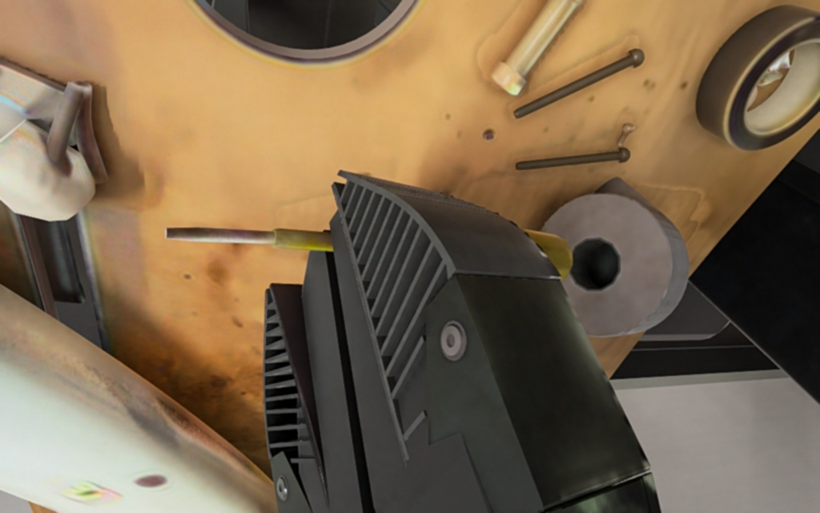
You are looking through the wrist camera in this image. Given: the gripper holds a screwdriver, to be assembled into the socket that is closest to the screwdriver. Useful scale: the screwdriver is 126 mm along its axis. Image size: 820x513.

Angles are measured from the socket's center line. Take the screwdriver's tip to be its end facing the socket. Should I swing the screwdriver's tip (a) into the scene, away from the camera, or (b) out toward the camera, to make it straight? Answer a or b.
a

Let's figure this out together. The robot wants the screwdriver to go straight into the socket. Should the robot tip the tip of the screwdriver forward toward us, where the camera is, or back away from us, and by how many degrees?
Back away from us, 7 degrees.

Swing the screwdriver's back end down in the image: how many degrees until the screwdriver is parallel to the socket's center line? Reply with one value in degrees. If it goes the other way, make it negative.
-1

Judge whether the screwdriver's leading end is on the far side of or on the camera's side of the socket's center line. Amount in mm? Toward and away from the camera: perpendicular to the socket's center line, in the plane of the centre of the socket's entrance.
camera's side, 4 mm

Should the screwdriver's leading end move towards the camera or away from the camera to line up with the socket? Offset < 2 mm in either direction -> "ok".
away
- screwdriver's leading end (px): (553, 259)
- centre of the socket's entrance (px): (593, 264)
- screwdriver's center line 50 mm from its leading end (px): (449, 251)
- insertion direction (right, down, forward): [0.71, 0.07, 0.70]
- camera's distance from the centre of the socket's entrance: 21.9 cm
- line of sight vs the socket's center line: 25 deg
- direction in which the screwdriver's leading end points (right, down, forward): [0.79, 0.05, 0.61]
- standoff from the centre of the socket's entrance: 42 mm
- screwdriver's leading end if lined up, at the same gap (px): (542, 258)
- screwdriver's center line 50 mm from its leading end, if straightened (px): (464, 249)
